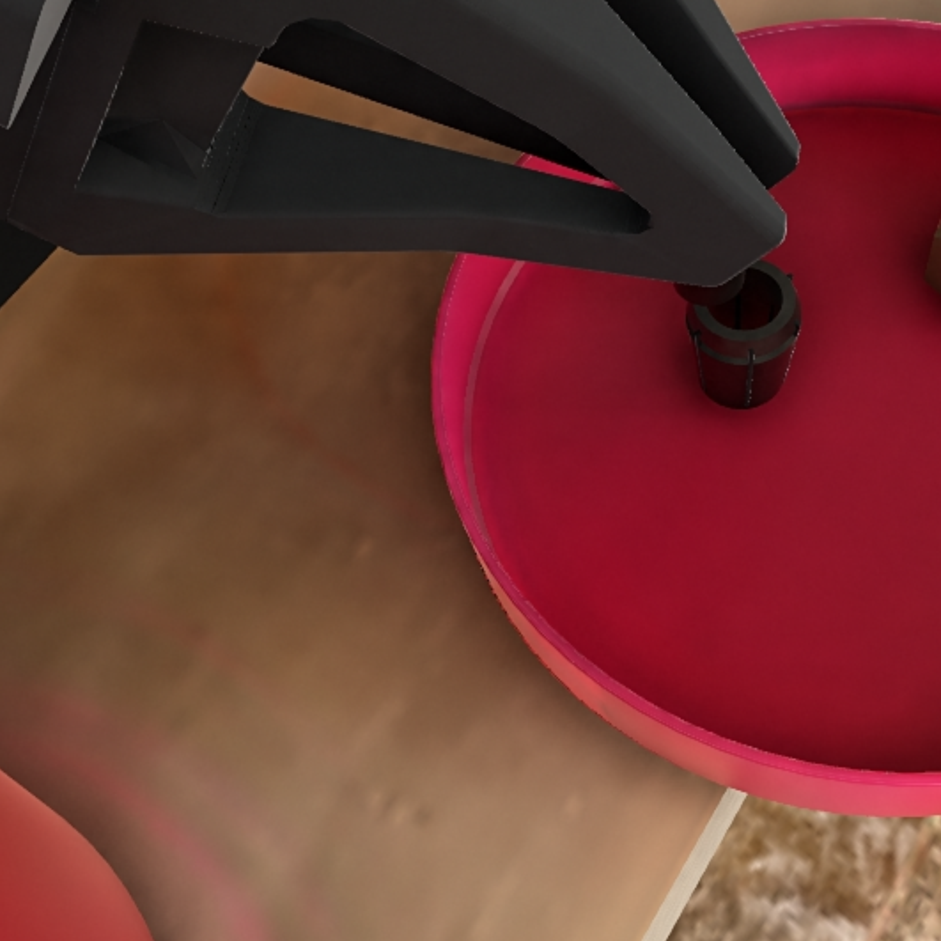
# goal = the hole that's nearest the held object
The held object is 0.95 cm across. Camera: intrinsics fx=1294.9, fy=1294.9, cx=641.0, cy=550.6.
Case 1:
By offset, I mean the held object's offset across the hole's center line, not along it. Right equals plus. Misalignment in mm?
-4.8 mm
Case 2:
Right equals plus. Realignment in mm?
4.8 mm
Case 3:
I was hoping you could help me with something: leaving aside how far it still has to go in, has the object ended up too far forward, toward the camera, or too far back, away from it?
back
